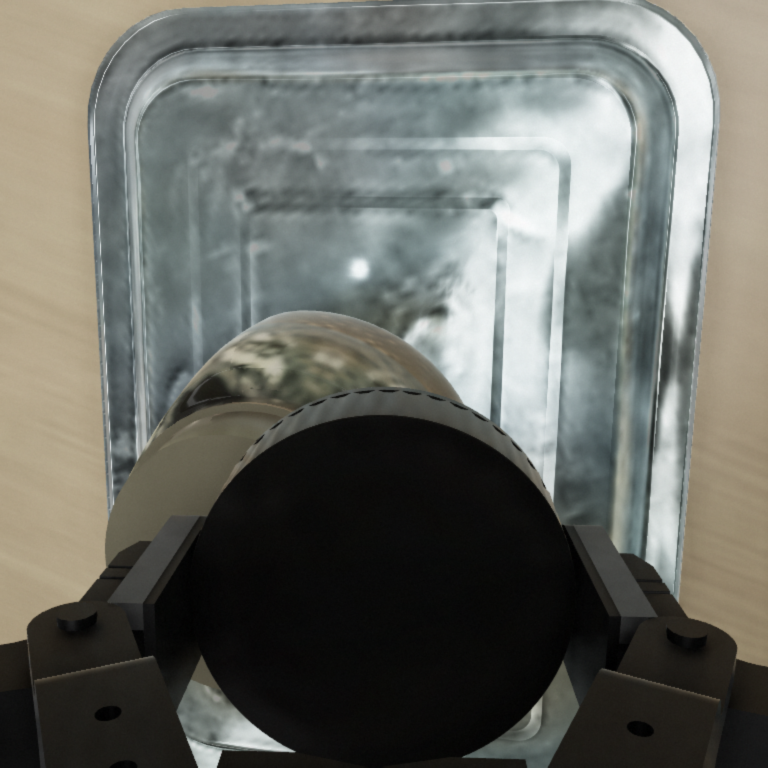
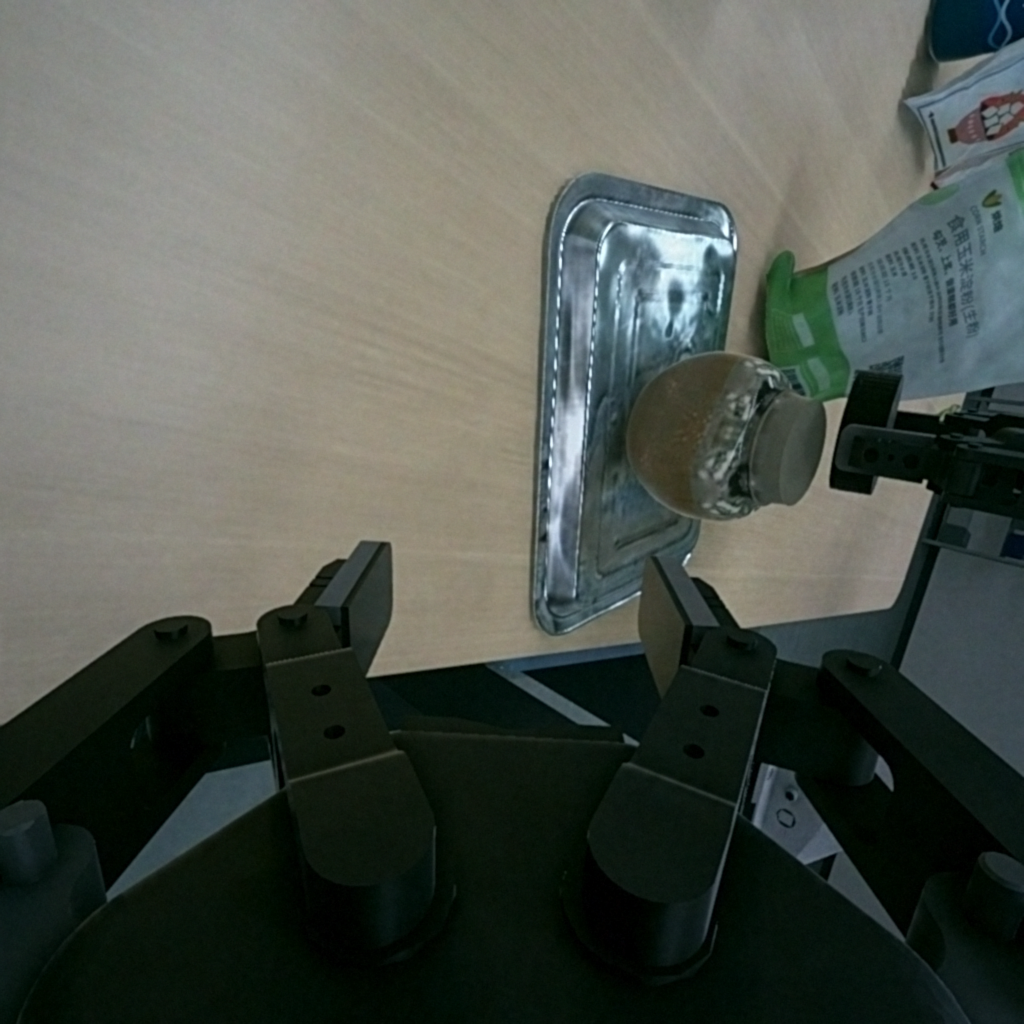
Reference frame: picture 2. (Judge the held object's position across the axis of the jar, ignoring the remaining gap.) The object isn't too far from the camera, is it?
Yes, it is.
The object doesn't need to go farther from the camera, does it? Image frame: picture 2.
No, it doesn't.
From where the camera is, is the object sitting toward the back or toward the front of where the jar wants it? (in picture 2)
back
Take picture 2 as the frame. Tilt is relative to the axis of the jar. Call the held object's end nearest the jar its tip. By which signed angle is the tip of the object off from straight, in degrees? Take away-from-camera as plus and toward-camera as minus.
-10°
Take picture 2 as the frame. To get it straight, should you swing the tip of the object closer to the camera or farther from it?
farther
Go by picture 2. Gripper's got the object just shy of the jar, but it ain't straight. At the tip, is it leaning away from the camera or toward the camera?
Toward
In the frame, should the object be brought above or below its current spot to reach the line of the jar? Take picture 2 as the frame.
Below
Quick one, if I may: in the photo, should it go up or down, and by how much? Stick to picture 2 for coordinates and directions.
Down, 15.3 mm
